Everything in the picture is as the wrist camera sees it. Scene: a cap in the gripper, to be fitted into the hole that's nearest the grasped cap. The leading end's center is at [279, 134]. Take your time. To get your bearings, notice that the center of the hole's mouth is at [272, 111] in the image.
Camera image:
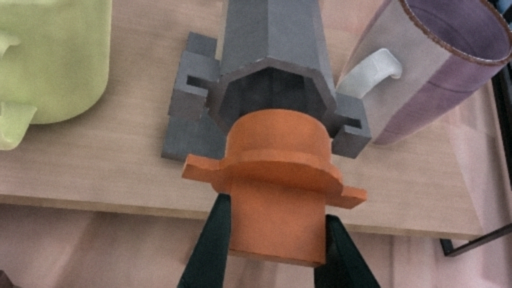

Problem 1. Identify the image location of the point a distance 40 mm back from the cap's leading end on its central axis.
[273, 240]
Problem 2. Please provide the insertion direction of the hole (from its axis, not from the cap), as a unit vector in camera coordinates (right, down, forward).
[0.01, -0.74, 0.68]
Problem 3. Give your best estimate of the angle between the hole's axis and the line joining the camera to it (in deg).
43°
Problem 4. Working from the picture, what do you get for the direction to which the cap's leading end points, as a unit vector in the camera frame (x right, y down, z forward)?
[0.08, -0.88, 0.47]
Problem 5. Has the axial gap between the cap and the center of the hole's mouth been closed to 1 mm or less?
No
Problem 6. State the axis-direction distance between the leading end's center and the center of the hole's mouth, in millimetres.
13 mm
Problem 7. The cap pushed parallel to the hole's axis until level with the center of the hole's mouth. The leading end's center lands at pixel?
[278, 111]
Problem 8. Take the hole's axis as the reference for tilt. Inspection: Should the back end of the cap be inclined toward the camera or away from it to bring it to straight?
The back end should be inclined 14° toward the camera.
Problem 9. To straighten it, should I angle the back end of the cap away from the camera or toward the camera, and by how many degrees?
Toward the camera, 14 degrees
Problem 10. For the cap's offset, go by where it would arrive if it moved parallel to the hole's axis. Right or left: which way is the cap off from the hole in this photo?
It's off to the right.
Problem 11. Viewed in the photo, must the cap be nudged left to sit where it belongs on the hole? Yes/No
Yes
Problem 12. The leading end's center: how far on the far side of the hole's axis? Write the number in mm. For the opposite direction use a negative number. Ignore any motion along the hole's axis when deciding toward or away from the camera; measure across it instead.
1
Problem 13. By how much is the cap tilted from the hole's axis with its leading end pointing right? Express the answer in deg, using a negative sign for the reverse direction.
4
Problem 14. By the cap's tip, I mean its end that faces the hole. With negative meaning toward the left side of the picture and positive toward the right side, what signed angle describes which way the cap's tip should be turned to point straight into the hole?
-4°
